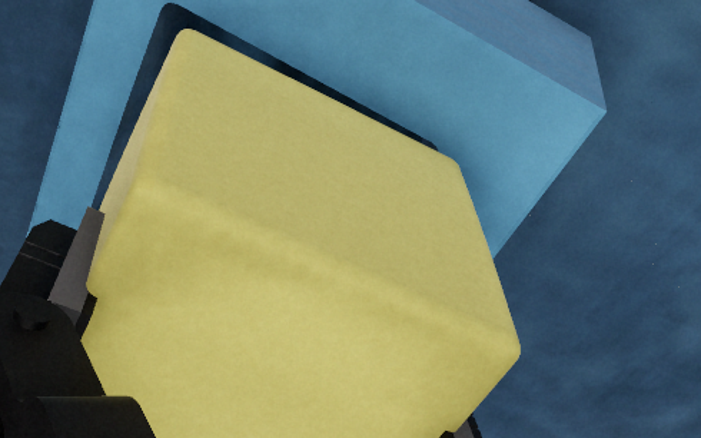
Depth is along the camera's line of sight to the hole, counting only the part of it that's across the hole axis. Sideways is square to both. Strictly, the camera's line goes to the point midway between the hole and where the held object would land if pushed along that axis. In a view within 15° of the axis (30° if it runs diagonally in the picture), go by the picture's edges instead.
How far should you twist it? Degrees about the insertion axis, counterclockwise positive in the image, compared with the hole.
+2.5
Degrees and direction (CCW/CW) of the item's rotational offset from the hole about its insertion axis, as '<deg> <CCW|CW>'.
2.5 CW
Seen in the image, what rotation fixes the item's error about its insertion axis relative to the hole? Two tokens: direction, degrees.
anticlockwise 2.5
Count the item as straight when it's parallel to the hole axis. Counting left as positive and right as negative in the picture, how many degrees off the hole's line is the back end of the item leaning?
-11.1°
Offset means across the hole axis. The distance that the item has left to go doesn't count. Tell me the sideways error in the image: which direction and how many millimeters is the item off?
Right, 5 mm
